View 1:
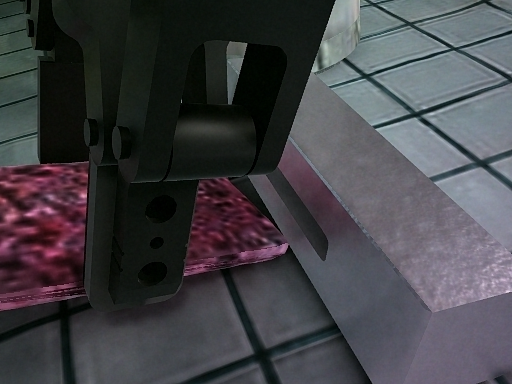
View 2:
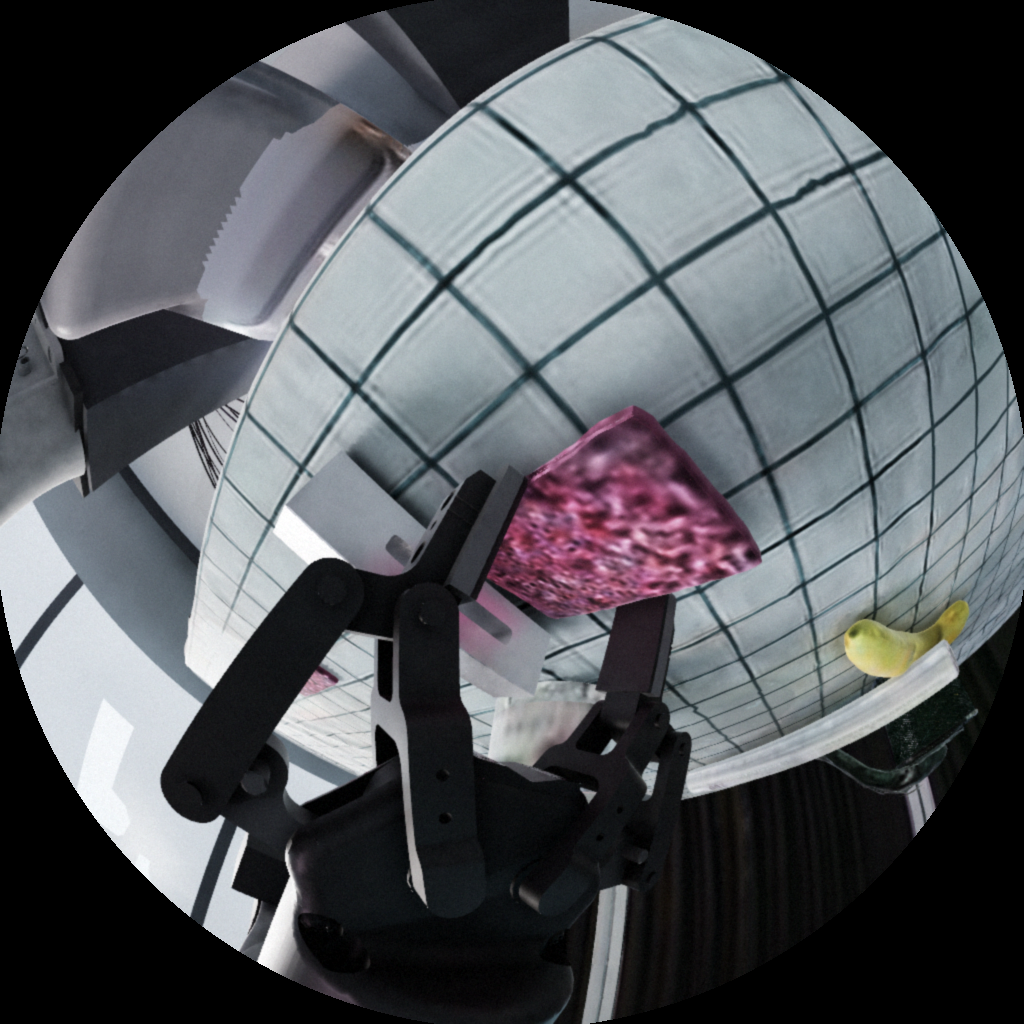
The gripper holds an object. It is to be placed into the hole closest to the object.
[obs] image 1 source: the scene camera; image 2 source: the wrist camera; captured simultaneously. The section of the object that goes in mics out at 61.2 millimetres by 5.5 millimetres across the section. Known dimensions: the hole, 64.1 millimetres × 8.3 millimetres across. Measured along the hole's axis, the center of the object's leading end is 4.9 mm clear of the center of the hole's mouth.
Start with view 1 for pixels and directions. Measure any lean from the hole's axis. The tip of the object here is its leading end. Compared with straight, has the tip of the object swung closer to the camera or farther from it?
farther
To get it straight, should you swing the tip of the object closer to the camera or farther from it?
closer
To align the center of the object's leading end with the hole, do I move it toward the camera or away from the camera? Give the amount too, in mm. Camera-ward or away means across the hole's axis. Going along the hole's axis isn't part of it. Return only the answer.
21.2 mm toward
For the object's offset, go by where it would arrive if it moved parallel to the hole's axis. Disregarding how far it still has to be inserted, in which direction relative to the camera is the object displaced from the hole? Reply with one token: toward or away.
away
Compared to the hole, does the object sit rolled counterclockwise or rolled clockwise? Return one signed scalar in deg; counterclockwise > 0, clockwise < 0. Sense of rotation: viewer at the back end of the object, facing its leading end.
4
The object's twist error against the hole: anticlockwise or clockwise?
The twist error is anticlockwise.
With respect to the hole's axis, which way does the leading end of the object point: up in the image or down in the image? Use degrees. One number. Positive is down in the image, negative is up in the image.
2
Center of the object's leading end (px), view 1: (244, 197)
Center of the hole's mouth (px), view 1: (278, 181)
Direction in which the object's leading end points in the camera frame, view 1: [0.87, -0.10, 0.49]
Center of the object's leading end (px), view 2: (501, 583)
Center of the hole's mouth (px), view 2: (454, 594)
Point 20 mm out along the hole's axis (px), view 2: (488, 582)
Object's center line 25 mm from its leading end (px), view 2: (539, 569)
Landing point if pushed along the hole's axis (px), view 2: (493, 586)
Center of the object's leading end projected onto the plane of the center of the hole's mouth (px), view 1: (257, 195)
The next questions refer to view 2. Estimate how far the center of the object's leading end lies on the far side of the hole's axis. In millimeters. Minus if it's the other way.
21.4
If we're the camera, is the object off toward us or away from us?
away from us
